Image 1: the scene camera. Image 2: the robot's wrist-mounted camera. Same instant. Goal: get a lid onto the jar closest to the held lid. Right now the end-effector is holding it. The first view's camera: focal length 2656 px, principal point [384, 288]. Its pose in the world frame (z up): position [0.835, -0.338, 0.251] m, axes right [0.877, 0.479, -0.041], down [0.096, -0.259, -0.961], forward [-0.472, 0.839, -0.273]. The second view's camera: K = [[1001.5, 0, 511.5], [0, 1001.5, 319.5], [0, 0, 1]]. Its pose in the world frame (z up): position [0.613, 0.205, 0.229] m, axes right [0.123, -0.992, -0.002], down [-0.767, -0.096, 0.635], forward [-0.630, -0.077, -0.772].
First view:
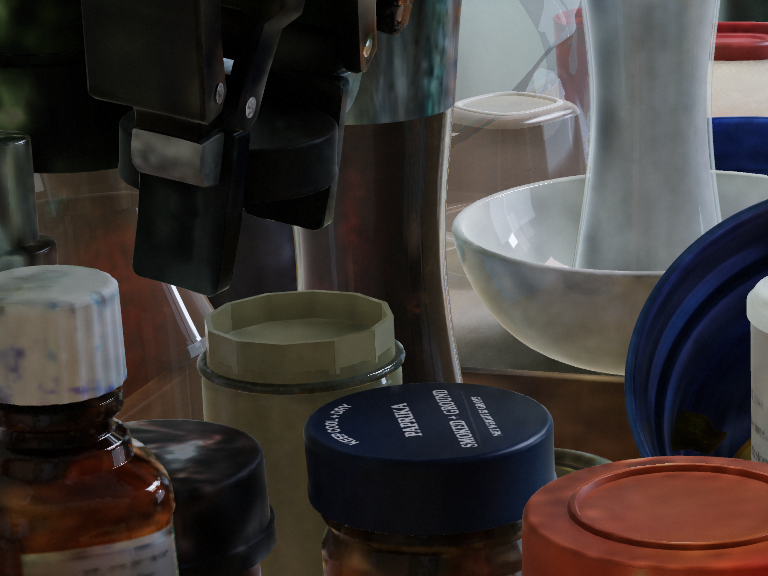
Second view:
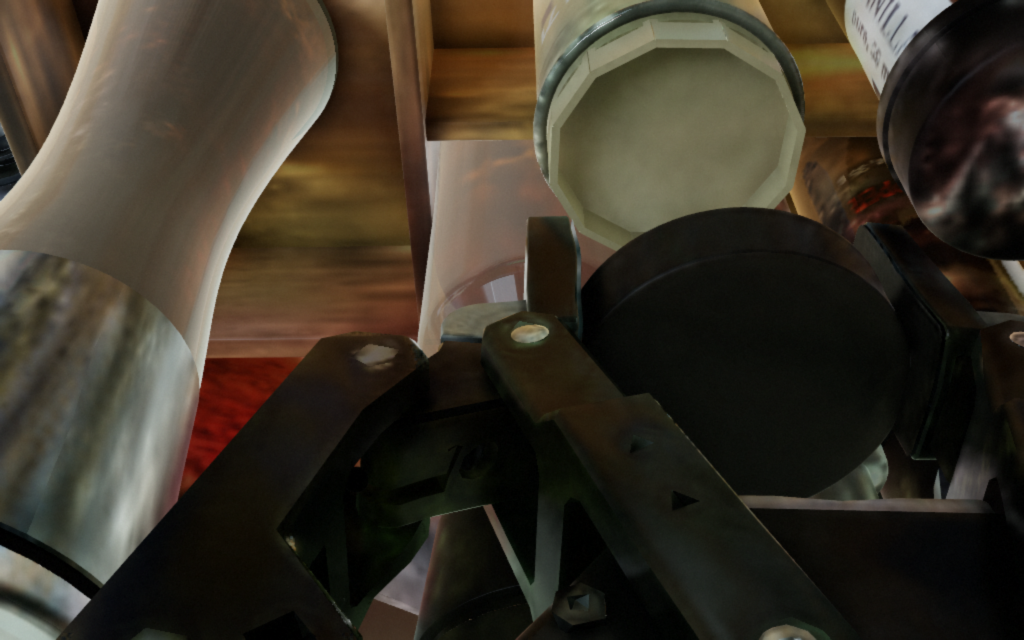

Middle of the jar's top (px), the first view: [298, 316]
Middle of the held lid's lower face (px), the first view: [227, 173]
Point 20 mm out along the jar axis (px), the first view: [294, 232]
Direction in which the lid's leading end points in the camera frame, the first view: [-0.03, 0.95, 0.31]
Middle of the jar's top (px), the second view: [675, 157]
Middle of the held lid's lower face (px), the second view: [722, 349]
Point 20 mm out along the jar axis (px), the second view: [690, 222]
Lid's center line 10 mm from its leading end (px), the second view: [734, 390]
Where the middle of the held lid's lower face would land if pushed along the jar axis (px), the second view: [691, 224]
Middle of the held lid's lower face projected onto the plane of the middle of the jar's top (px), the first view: [236, 317]
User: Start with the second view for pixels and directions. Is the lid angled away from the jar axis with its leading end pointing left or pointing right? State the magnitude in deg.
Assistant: 2° left
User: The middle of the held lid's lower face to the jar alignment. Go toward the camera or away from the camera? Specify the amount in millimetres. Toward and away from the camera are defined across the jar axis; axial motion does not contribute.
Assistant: 15 mm toward
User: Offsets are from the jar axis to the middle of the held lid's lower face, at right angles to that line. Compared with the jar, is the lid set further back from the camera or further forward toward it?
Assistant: Further back
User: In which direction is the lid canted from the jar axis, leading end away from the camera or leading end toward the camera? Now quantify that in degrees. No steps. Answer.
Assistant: 4° away
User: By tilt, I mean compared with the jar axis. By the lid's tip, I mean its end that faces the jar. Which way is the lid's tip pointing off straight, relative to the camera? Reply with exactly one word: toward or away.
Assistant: away
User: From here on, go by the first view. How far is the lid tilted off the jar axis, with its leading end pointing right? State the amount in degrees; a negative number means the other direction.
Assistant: -4
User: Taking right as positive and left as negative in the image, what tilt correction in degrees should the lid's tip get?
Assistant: 4°
